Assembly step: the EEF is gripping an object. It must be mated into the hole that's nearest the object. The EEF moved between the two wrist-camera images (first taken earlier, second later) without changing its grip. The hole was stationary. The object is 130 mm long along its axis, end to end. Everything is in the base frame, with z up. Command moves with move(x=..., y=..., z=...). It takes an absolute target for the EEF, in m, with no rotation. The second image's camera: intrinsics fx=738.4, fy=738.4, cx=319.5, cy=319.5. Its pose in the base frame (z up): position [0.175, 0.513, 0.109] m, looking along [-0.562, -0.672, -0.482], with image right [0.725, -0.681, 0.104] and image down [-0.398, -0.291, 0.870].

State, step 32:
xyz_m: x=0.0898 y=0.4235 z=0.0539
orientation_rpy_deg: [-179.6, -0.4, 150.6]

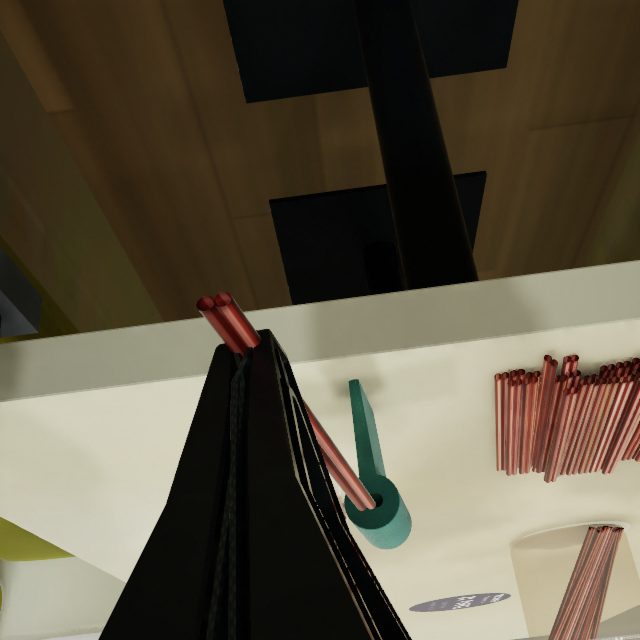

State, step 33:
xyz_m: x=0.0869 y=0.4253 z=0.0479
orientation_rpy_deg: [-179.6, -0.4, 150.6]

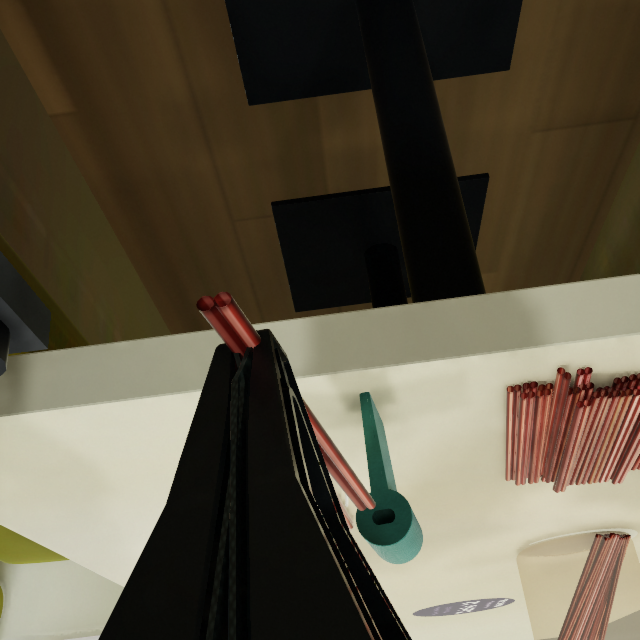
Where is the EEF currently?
x=0.0869 y=0.4253 z=0.0479

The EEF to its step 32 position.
move(x=0.0898, y=0.4235, z=0.0539)

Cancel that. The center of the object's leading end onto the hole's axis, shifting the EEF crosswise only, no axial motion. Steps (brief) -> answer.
Now at x=0.0869 y=0.4253 z=0.0479
Move by x=0.0011 y=-0.0006 z=-0.0032
x: 0.0869 + 0.0011 = 0.0880
y: 0.4253 - 0.0006 = 0.4247
z: 0.0479 - 0.0032 = 0.0447
=> move(x=0.0880, y=0.4247, z=0.0447)

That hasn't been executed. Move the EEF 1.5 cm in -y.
move(x=0.0869, y=0.4103, z=0.0479)
